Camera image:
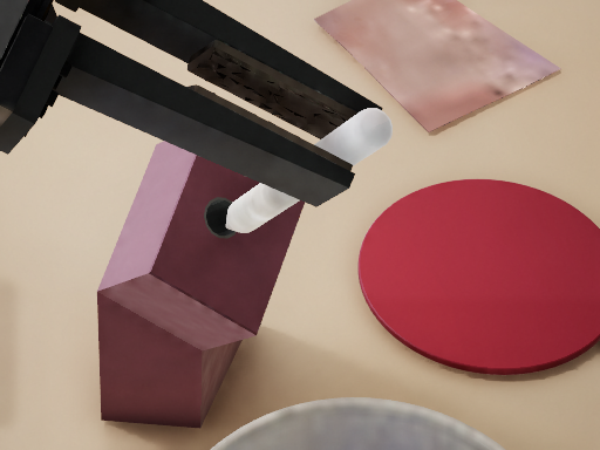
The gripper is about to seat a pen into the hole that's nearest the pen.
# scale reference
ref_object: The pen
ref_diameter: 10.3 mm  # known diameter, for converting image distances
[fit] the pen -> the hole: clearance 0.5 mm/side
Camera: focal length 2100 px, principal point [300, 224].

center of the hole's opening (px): [222, 217]
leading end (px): [227, 226]
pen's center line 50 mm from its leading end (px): [276, 193]
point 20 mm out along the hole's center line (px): [257, 204]
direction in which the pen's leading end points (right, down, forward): [-0.30, 0.19, 0.93]
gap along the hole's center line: 1 mm
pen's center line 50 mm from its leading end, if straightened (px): [319, 192]
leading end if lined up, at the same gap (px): [223, 217]
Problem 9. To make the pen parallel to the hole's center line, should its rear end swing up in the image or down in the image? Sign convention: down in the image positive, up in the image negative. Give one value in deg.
4.6
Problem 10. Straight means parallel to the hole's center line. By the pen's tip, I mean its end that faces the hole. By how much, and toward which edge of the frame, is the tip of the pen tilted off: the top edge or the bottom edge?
4.6° toward the bottom edge
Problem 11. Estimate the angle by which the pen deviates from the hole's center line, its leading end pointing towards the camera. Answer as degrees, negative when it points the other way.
-14.6
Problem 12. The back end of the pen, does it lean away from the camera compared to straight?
No
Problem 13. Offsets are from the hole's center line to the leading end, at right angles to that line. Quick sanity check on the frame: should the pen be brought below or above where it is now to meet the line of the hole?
Above
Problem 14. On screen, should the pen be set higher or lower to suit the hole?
higher
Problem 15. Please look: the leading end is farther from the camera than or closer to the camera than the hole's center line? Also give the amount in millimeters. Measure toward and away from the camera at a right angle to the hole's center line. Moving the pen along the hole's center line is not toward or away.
0 mm
